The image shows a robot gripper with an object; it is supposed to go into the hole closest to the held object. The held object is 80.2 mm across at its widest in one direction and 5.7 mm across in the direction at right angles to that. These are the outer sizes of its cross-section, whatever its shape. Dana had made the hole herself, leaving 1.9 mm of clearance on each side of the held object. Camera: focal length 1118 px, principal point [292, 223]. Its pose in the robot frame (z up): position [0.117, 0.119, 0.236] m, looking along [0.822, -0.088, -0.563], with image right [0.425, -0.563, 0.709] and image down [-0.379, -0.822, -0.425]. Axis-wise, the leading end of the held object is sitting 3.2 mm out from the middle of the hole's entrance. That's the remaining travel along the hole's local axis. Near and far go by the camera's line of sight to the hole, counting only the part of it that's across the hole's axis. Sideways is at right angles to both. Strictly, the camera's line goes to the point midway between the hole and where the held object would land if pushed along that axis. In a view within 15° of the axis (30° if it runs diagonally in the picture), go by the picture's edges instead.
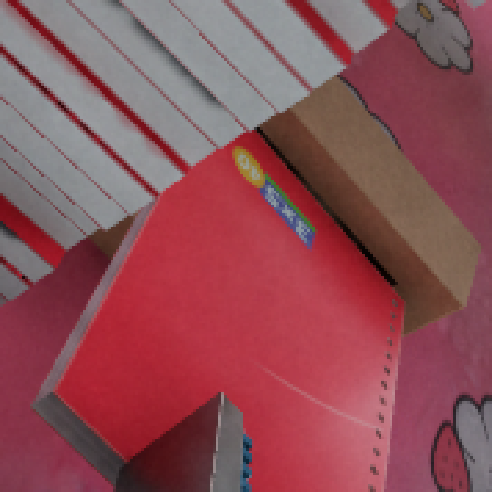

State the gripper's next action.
Swing the object's rear end 5.0 degrees to the left and 8.9 degrees further from the camera, pivoting on its leading end. Shift the object 7.0 mm to the left. Then guide it straight in.

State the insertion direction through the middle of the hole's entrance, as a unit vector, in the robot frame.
[0.97, 0.23, 0.00]

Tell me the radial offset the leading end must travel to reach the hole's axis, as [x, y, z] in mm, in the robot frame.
[-1.6, 6.7, -1.8]

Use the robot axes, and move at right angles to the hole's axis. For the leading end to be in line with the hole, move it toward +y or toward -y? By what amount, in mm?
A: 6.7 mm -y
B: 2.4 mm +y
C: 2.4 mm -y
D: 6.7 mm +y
D

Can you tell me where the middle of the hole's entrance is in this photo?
[289, 182]

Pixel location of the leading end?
[307, 204]

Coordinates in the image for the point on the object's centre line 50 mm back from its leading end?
[277, 305]

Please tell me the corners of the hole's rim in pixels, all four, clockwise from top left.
[173, 76], [197, 57], [398, 283], [372, 296]

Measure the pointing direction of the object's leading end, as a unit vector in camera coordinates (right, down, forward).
[0.15, -0.48, 0.86]

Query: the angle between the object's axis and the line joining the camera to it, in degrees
29.2 degrees

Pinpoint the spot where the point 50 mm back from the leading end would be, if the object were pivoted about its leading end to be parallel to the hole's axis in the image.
[248, 319]

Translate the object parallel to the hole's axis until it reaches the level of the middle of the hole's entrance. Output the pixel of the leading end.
[310, 198]

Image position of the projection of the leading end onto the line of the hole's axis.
[285, 189]
